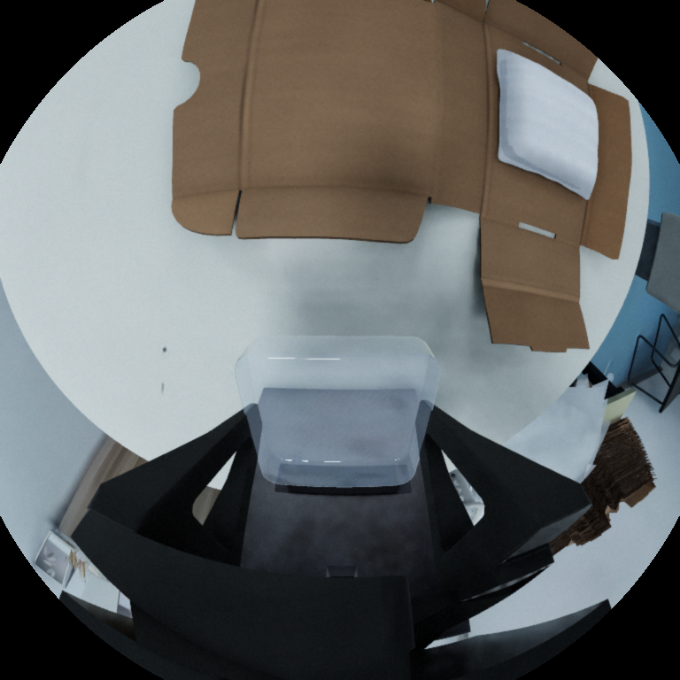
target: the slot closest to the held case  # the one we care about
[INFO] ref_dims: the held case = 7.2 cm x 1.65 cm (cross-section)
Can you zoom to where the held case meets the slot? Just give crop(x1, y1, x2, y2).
crop(240, 310, 490, 560)
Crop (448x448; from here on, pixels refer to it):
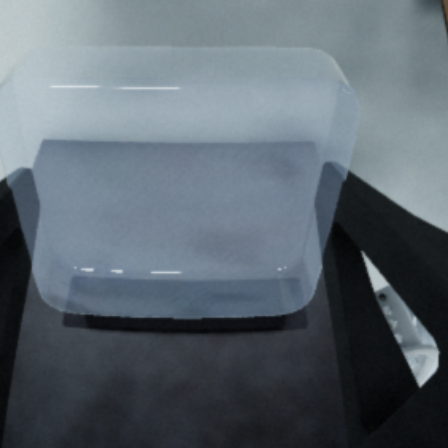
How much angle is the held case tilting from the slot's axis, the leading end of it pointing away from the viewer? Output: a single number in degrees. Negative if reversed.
-6
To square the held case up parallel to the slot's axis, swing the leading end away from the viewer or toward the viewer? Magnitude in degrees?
6 deg away
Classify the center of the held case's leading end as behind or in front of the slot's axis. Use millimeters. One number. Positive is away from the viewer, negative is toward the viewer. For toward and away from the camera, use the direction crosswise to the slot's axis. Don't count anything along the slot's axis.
-5.7
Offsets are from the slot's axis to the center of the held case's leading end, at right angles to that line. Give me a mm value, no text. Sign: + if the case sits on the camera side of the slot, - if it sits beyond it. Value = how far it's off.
5.7
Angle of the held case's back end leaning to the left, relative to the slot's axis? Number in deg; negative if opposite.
0
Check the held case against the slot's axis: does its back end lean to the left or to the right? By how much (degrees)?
0 deg
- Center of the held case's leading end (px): x=176, y=295
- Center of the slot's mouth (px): x=185, y=306
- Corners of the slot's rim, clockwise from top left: x=71, y=275, x=299, y=277, x=308, y=328, x=61, y=326
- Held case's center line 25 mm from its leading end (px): x=175, y=236
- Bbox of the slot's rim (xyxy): [61, 275, 308, 328]
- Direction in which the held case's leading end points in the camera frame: [0.00, 0.91, 0.41]
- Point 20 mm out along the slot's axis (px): x=185, y=272
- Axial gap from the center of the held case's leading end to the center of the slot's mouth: 16.2 mm
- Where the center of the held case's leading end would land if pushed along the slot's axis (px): x=177, y=321
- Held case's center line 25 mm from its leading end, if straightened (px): x=175, y=244
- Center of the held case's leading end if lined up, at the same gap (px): x=185, y=279
